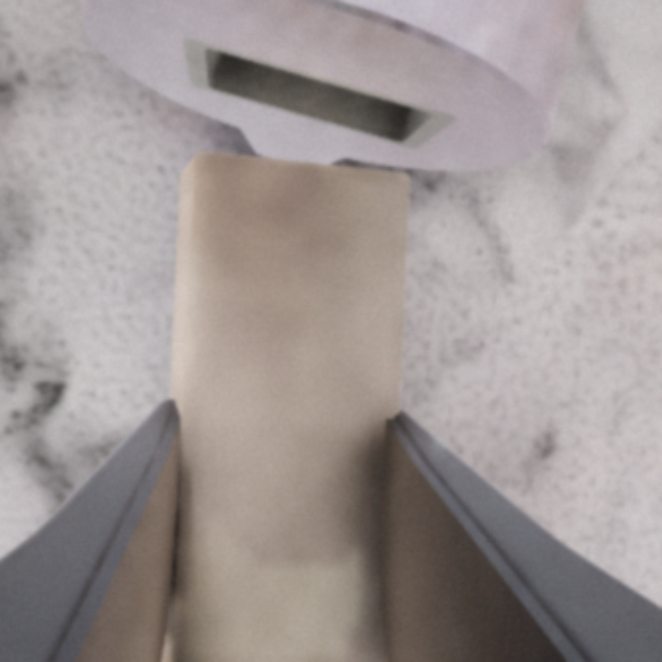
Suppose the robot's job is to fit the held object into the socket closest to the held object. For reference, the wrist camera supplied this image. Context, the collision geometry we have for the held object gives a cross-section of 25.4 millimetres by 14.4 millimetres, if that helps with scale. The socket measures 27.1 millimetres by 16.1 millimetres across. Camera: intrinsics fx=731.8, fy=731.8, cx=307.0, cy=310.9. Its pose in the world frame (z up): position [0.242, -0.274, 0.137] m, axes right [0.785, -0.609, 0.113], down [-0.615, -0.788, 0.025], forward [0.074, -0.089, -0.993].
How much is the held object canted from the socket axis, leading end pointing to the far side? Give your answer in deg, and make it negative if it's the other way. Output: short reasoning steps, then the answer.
If it were straight, the held object would be seen about 80° from end-on
It's seen about 79° from end-on
Its tail end leans 80 - 79 = 1° to the near side, so its leading end points to the far side
=> 1

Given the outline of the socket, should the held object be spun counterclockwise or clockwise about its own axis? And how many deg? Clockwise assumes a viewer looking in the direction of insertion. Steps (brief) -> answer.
Across its leading end, its midline runs from (187, 160) to (388, 182)
Matched to the socket, that would run from (186, 164) to (394, 178)
So it's rolled about 11° clockwise
=> Counterclockwise, 11 degrees

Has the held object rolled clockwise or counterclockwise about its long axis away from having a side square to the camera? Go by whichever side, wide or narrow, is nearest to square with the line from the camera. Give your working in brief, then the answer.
Across its leading end, its midline runs from (187, 160) to (388, 182)
Square to the camera, that would run from (187, 166) to (396, 177)
So it's rolled about 15° clockwise
=> Clockwise

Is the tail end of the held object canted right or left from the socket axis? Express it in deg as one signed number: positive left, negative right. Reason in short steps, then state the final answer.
Leading end at (292, 171)
50 mm back along its center line: (272, 584)
If it were straight, that would be at (190, 571)
The difference has a component of 82.7 px right
At about 8.26 px/mm, that's 82.7 / 8.26 = 10.0 mm
Its tail end leans asin(10.0 / 50) = 12° that way, so its leading end points left
=> -12

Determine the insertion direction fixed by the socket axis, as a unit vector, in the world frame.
[0.79, 0.61, 0.00]

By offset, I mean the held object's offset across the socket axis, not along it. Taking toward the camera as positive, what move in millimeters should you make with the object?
-2.0 mm

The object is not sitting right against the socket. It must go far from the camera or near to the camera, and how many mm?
Far from the camera, by 2.0 mm.

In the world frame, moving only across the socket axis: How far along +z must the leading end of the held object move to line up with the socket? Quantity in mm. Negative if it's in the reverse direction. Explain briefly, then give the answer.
Move right ≈ 0.4 mm, along [0.61, -0.79, 0.05]
Move to the far side ≈ 2.0 mm, along [0.03, -0.04, -1.00]
z: 0.4 × 0.05 + 2.0 × -1.0 = -2.0 mm
=> -2.0

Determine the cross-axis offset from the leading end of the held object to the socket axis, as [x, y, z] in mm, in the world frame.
[0.3, -0.4, -2.0]

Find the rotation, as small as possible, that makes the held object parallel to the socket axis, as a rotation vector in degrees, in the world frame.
[1, -1, -12]

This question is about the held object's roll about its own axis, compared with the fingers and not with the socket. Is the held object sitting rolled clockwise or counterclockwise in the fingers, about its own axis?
Clockwise

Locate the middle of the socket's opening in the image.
(313, 100)

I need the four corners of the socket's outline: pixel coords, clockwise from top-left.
(205, 47), (434, 114), (401, 142), (208, 87)

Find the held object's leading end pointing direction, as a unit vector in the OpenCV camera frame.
[0.05, -1.00, 0.01]

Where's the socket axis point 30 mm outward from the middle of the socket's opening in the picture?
(254, 334)

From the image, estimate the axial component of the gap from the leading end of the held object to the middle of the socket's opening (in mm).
9.7 mm

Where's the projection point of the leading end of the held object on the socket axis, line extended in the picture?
(294, 175)

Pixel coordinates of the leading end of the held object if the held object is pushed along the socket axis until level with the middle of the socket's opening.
(311, 94)
